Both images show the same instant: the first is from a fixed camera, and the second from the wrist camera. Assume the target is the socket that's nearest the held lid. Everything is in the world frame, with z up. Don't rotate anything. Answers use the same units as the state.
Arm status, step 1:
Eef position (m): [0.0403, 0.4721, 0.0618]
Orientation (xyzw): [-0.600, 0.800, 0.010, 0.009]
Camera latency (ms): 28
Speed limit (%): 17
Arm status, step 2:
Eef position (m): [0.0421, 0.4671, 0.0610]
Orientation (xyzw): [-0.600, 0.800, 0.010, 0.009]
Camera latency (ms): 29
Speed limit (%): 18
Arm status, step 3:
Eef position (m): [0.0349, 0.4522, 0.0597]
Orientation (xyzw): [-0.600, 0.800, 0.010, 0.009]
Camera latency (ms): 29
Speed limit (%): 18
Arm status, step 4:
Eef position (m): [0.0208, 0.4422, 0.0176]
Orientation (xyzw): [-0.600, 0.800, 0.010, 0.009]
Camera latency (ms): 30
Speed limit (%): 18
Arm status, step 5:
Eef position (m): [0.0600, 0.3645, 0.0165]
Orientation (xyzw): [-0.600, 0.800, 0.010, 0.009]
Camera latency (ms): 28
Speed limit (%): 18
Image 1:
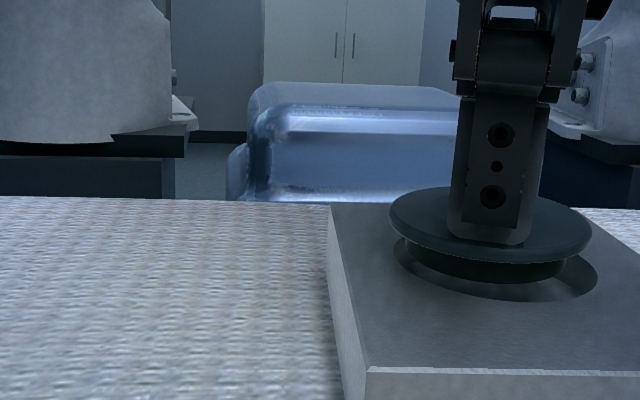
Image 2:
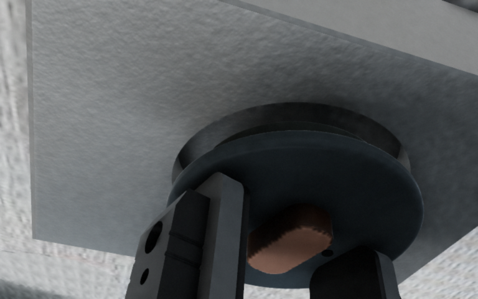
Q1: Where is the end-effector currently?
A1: [0.0600, 0.3645, 0.0165]

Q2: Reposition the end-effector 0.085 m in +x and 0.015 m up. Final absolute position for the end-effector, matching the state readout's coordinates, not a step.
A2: [0.1450, 0.3645, 0.0315]

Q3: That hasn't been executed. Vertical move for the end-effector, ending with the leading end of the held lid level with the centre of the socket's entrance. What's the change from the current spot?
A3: [0.0000, 0.0000, -0.0030]

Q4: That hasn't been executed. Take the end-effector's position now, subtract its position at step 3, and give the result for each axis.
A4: [0.0251, -0.0877, -0.0432]
